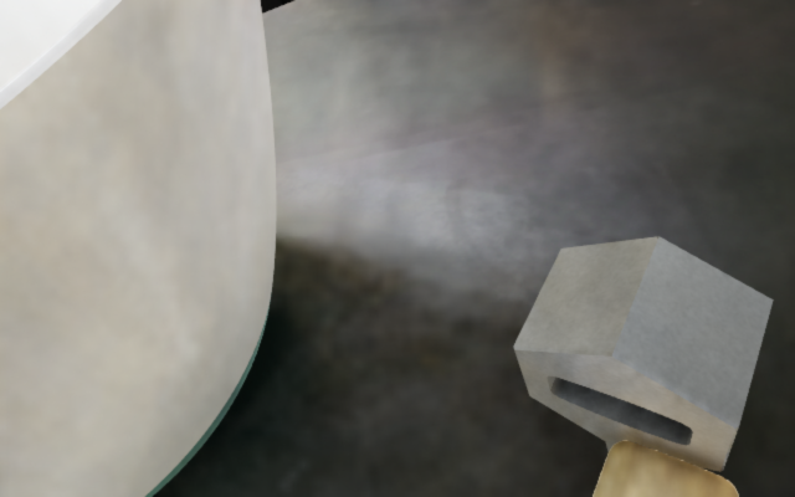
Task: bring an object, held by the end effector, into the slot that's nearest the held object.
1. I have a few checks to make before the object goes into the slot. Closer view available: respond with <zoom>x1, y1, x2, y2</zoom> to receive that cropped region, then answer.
<zoom>365, 67, 795, 497</zoom>
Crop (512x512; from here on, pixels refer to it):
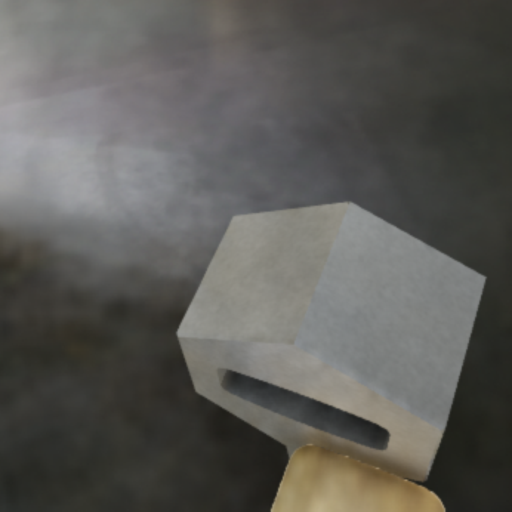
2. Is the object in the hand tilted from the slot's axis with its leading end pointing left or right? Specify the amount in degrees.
1 deg left
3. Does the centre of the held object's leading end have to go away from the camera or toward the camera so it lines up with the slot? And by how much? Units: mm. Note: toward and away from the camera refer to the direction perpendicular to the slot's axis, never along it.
12.5 mm toward
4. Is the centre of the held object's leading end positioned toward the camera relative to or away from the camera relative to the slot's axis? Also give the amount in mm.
12.5 mm away
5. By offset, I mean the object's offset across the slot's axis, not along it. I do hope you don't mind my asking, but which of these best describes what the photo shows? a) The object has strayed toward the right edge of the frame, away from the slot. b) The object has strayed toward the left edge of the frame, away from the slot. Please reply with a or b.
a
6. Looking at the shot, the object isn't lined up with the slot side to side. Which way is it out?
Right
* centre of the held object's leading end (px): (368, 469)
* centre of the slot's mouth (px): (298, 408)
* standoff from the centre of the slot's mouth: 1.0 mm
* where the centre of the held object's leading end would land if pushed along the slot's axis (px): (370, 464)
